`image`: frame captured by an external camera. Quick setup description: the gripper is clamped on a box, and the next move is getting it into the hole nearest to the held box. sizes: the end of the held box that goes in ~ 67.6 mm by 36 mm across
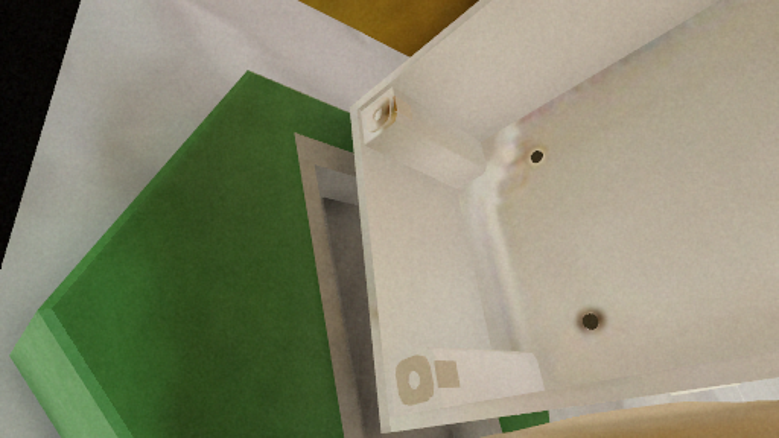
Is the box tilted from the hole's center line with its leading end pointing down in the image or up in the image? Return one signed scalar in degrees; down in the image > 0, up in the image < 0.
-3

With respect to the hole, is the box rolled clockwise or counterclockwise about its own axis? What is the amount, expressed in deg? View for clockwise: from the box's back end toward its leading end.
6° clockwise

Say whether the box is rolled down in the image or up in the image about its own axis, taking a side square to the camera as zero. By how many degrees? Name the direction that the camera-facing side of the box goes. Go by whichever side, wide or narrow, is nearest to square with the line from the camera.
26° up

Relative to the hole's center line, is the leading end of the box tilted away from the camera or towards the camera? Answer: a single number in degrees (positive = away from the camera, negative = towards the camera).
1
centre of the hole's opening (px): (406, 310)
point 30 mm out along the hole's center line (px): (516, 259)
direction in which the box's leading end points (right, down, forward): [-0.69, 0.40, 0.61]
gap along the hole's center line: 10 mm
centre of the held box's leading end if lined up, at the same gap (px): (439, 295)
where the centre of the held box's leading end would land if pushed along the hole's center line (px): (392, 274)
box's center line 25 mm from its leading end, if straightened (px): (519, 205)
